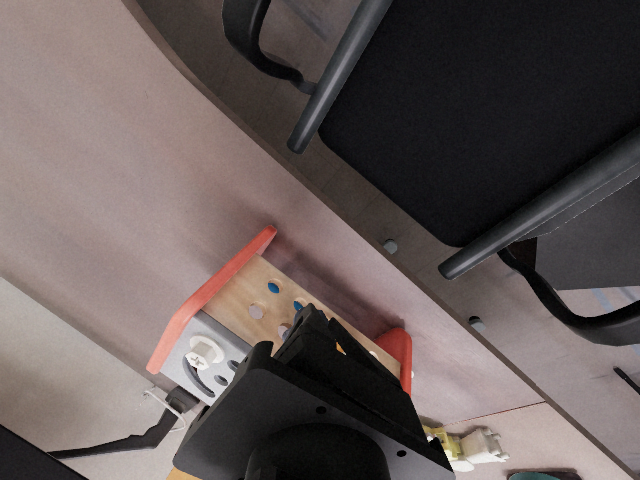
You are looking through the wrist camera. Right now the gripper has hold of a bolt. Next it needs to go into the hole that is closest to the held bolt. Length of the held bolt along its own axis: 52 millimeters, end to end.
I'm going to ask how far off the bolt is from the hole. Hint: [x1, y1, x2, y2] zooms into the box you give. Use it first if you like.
[230, 280, 330, 380]
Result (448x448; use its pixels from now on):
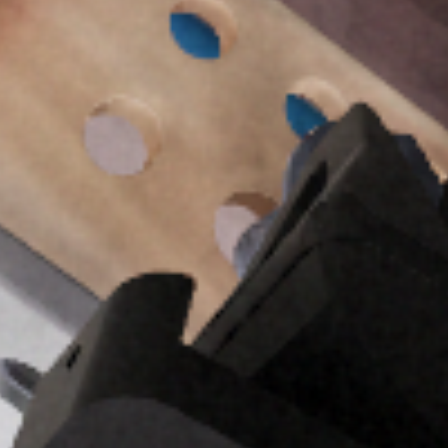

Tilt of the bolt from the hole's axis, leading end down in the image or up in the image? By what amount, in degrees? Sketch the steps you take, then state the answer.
Leading end at x=261, y=261
10 mm back along its center line: x=283, y=248
If it were straight, that would be at x=282, y=247
The difference has a component of 1.0 px down in the image
At about 4.96 px/mm, that's 1.0 / 4.96 = 0.2 mm
Its tail end leans asin(0.2 / 10) = 1° that way, so its leading end points up in the image
Final answer: 1 degree up

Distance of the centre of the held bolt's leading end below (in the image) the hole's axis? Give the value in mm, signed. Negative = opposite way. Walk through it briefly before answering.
Leading end at x=261, y=261, hole at x=251, y=230
Gap along the axis ≈ 0.6 mm
Pushed straight in, it lands at x=260, y=262
Its miss has a component of 30.2 px down in the image
Scale that way ≈ 4.77 px/mm
Offset = 30.2 / 4.77 = 6.3 mm
Final answer: 6.3

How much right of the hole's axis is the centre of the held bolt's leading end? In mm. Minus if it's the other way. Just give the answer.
2.8

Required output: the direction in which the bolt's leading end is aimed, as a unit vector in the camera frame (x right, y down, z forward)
[-0.54, 0.55, 0.63]

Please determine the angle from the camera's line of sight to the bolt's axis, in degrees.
30

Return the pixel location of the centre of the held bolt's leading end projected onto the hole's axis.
x=252, y=229
